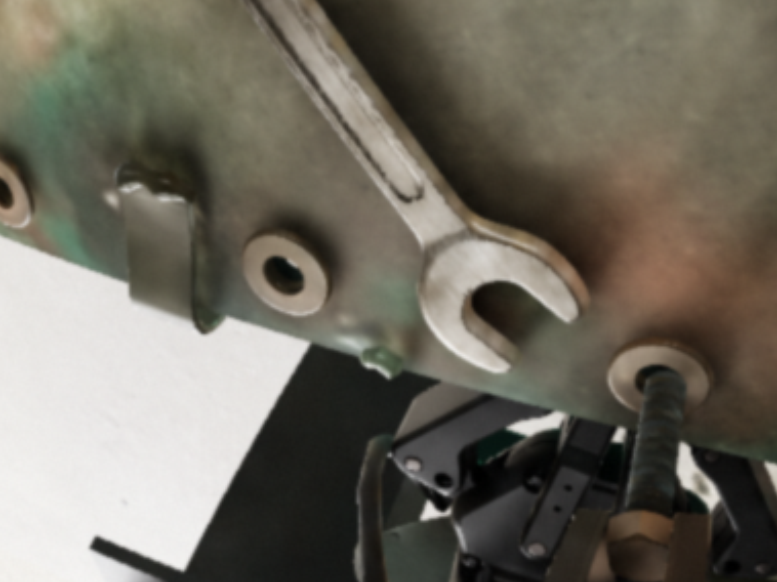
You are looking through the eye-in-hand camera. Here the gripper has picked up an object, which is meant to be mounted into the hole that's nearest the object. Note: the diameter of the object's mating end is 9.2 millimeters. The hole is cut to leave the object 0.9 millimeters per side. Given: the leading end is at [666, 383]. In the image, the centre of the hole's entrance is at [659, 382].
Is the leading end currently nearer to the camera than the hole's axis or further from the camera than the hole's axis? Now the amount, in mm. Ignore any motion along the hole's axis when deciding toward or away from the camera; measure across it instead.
2.8 mm nearer
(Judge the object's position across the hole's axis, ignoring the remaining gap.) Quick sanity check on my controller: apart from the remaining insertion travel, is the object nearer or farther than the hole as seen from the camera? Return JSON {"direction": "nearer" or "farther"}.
{"direction": "nearer"}
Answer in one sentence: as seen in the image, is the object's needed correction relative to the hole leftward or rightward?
Its needed correction is leftward.
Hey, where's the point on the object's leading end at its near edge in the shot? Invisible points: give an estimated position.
[669, 368]
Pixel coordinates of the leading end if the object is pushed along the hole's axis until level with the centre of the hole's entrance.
[668, 374]
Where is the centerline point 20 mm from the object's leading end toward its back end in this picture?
[656, 453]
